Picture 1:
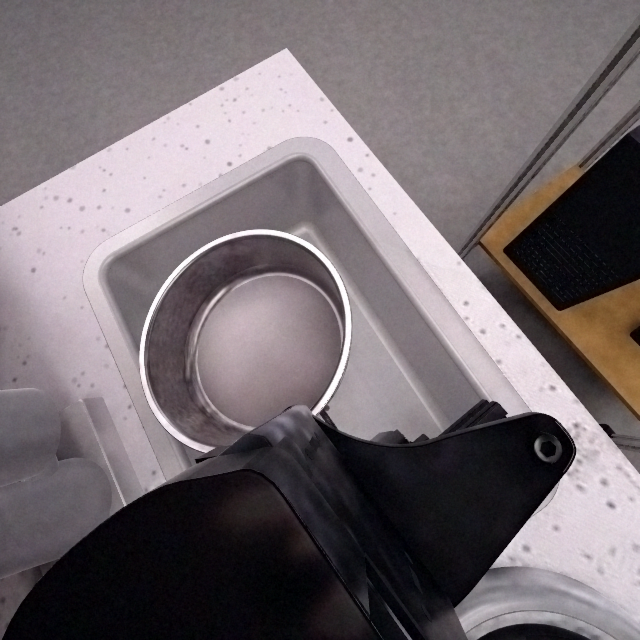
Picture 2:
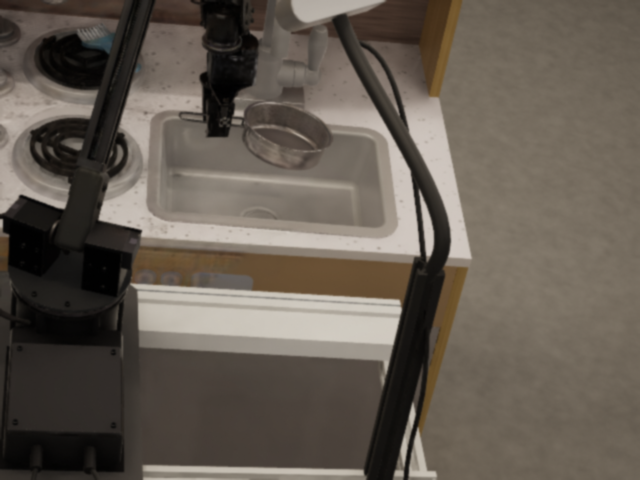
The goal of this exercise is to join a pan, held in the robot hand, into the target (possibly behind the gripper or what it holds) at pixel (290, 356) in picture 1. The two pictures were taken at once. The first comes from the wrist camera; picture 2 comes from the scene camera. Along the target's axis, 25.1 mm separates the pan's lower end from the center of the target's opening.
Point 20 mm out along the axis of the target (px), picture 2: [274, 156]

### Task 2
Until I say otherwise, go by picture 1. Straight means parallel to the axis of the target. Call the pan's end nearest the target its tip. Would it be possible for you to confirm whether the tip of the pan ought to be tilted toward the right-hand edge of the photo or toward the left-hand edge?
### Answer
It ought to be tilted toward the left-hand edge.
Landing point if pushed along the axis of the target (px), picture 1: [275, 353]
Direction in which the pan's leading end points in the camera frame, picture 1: [0.26, 0.29, 0.92]
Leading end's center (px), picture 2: [280, 149]
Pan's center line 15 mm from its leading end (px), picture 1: [252, 339]

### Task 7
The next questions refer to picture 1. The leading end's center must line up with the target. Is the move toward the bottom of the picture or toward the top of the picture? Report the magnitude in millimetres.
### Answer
2.2 mm down
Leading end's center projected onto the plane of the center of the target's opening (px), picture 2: [277, 167]
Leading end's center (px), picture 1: [265, 346]

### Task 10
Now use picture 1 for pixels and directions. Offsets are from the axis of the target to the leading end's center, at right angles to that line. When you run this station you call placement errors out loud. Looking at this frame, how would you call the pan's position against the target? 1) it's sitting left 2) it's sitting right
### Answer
1

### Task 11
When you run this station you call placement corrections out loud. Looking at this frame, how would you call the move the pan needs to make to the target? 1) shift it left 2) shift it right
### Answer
2
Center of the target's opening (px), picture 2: [271, 170]
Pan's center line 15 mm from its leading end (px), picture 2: [284, 137]
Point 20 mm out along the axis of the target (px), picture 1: [284, 352]

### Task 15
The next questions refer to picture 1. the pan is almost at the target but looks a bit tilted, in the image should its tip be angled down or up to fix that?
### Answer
its tip should be angled up.

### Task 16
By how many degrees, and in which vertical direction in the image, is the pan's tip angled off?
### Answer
4° down

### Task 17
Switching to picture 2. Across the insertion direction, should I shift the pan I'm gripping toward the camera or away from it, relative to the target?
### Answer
I should shift it toward the camera.
